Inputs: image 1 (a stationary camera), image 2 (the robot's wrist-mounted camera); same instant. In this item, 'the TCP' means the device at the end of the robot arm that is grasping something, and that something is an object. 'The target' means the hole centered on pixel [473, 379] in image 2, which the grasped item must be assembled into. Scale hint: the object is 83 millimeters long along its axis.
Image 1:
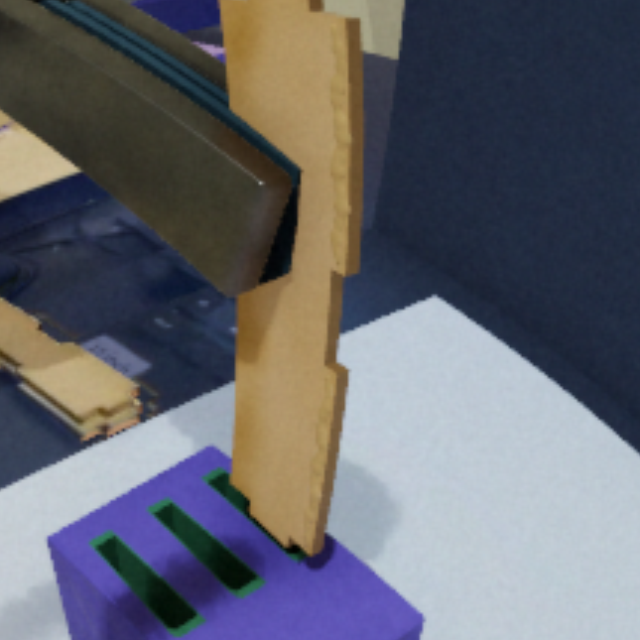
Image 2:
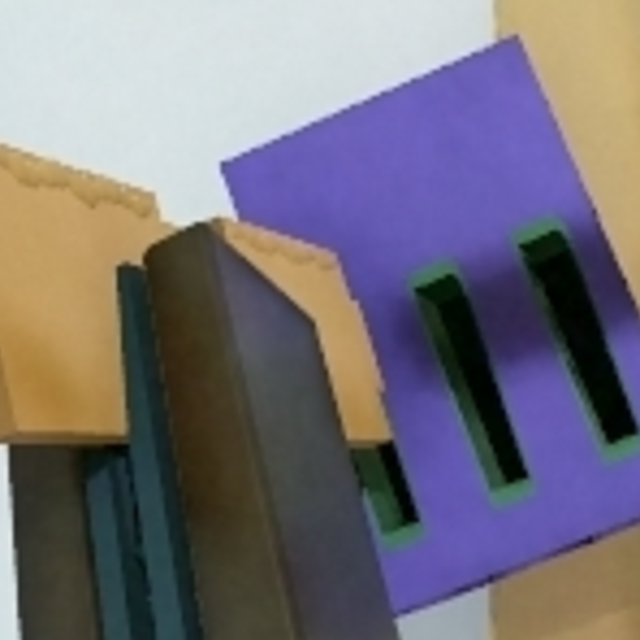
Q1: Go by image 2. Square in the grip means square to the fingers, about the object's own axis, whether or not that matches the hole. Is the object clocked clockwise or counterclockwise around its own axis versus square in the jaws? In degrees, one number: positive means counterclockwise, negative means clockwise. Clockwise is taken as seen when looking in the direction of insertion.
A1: -4

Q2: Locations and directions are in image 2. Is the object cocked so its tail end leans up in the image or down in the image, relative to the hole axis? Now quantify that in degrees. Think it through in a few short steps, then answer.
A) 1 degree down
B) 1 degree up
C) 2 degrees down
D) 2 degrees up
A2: Leading end at (361, 349)
50 mm back along its center line: (166, 315)
If it were straight, that would be at (233, 294)
The difference has a component of 18.5 px down in the image
At about 12.31 px/mm, that's 18.5 / 12.31 = 1.5 mm
Its tail end leans asin(1.5 / 50) = 2° that way, so its leading end points up in the image
Final answer: C

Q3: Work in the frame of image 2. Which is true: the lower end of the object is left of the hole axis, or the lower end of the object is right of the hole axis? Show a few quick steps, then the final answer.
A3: Leading end at (361, 349), hole at (473, 379)
Gap along the axis ≈ 3.2 mm
Pushed straight in, it lands at (367, 352)
Its miss has a component of 105.7 px left
Scale that way ≈ 8.87 px/mm
Offset = 105.7 / 8.87 = 11.9 mm
Final answer: Left

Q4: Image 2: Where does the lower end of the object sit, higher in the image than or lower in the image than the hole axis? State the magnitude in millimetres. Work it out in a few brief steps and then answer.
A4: Leading end at (361, 349), hole at (473, 379)
Gap along the axis ≈ 3.2 mm
Pushed straight in, it lands at (367, 352)
Its miss has a component of 29.3 px up in the image
Scale that way ≈ 9.23 px/mm
Offset = 29.3 / 9.23 = 3.2 mm
Final answer: Higher, 3.2 mm
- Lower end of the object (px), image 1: (273, 527)
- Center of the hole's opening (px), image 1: (201, 545)
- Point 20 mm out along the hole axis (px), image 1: (193, 451)
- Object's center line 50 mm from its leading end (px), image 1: (294, 235)
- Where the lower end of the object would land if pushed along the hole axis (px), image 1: (273, 541)

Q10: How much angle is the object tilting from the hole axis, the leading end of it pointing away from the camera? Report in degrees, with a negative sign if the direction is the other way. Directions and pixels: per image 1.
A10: -4

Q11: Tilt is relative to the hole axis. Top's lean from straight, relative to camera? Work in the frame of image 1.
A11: 4° away from the camera.
